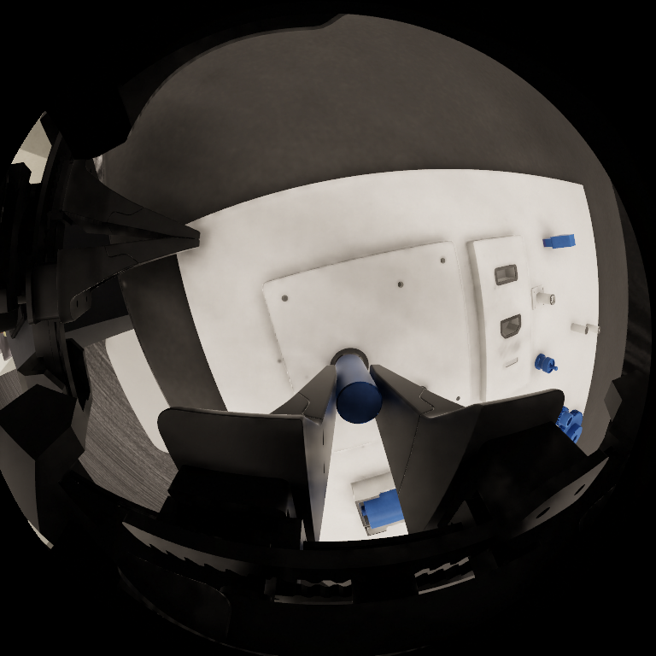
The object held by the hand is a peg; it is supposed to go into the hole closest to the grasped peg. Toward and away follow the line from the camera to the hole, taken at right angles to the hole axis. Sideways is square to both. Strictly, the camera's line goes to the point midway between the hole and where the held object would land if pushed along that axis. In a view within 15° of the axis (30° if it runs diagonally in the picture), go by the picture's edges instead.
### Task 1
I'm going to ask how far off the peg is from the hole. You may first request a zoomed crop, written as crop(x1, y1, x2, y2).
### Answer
crop(260, 350, 390, 480)
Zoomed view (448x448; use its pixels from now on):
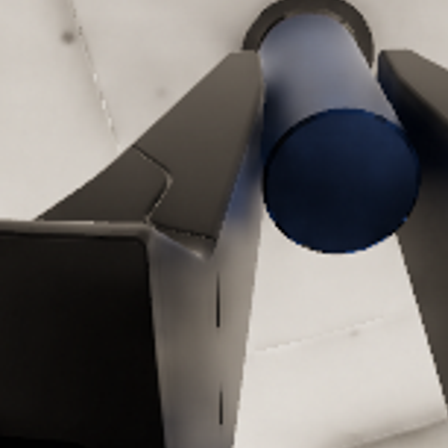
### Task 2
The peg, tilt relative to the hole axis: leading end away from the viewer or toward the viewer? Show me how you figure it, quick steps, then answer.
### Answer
Leading end at (308, 62)
50 mm back along its center line: (346, 189)
If it were straight, that would be at (387, 231)
The difference has a component of 52.6 px toward the viewer
At about 8.07 px/mm, that's 52.6 / 8.07 = 6.5 mm
Its back end leans asin(6.5 / 50) = 7° that way, so its leading end points away from the viewer
Answer: away
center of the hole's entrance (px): (308, 57)
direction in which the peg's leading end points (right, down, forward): [0.01, -0.09, 1.00]
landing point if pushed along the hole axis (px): (306, 57)
